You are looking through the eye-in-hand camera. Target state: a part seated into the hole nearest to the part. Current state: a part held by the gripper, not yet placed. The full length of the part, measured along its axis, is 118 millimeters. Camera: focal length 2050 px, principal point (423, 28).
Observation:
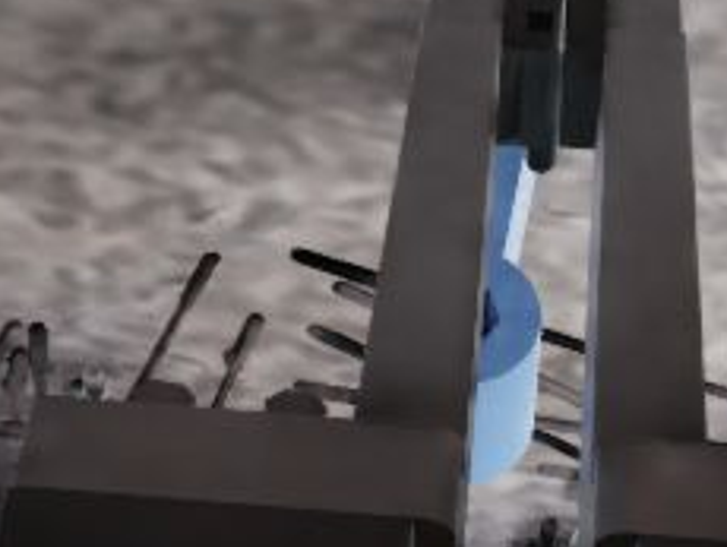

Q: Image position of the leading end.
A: (539, 168)

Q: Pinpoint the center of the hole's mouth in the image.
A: (464, 314)

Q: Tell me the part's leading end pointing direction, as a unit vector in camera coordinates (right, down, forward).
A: [0.00, 0.65, 0.76]

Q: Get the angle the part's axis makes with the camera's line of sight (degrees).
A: 36

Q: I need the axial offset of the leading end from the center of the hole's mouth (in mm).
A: 22

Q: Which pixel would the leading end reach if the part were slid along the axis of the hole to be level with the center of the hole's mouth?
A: (533, 254)

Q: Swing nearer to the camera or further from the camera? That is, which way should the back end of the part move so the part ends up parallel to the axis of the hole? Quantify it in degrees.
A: Hard to tell from this view: somewhere between 13 degrees nearer and 37 degrees further. I'd look again from closer, or from another side.

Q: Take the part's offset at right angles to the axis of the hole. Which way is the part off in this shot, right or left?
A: It's off to the right.

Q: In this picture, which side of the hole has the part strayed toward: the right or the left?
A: It has strayed toward the right.

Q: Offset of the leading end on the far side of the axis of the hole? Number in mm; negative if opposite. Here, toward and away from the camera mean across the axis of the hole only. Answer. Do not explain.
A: 10

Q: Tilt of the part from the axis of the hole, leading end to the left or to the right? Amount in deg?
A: Can't tell exactly from this view: somewhere between 35 degrees left and 15 degrees right. I'd look again from closer, or from another side.
